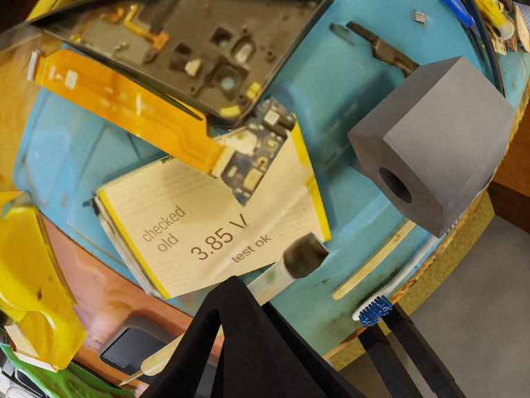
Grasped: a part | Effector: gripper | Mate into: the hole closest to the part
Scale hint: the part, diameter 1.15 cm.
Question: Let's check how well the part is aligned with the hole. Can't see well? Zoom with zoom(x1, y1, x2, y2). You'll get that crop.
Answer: zoom(190, 90, 410, 310)
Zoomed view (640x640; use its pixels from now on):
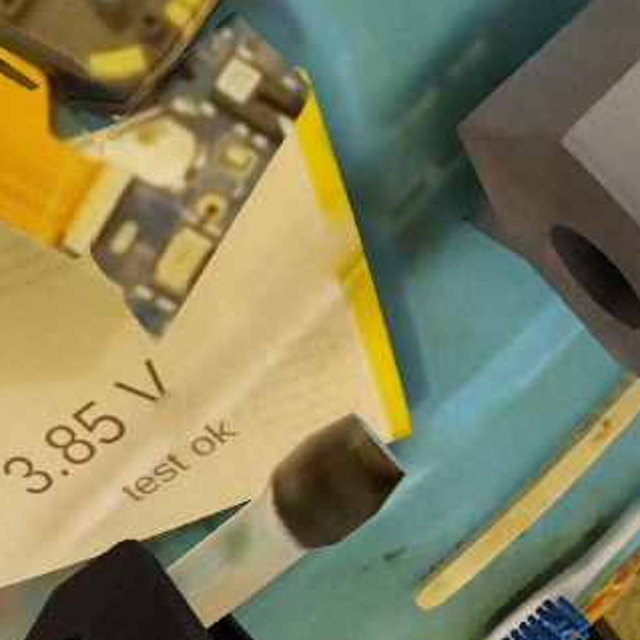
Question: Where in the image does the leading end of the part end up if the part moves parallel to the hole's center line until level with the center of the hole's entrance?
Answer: (580, 256)
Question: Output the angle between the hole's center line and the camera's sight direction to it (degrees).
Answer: 73°
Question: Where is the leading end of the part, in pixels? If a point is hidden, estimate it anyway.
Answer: (379, 442)
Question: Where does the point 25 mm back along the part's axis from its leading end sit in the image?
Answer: (210, 581)
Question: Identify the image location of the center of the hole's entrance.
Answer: (597, 278)
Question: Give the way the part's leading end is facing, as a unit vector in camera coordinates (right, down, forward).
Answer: [0.73, -0.67, -0.12]
